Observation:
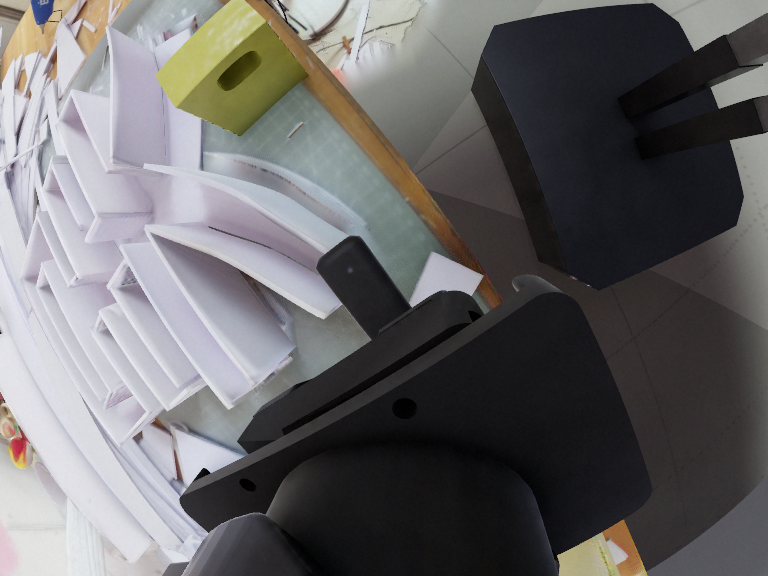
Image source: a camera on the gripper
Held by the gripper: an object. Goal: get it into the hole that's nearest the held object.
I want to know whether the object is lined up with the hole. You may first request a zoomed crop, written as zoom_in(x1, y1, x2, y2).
zoom_in(70, 0, 440, 370)
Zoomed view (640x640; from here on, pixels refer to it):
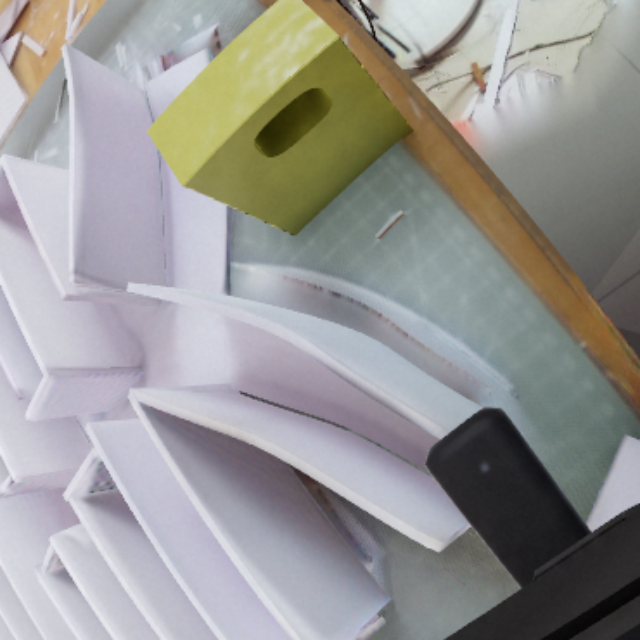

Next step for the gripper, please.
Tilt the object's back end 3 degrees nearer to the camera, pivoting on its leading end. Shift the object 16.5 mm to the right and 2.1 mm further from the camera. Then slide it straight in.
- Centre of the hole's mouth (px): [293, 123]
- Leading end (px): [457, 428]
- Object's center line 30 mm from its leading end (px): [528, 523]
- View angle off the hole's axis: 51 degrees
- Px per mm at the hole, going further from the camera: 1.9
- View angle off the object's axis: 87 degrees
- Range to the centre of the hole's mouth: 19.4 cm
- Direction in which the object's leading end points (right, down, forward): [-0.59, -0.79, -0.13]

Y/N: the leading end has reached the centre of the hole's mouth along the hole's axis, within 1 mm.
No
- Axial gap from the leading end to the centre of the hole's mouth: 106.0 mm
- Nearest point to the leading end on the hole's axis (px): [509, 388]
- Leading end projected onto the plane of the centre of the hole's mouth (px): [246, 154]
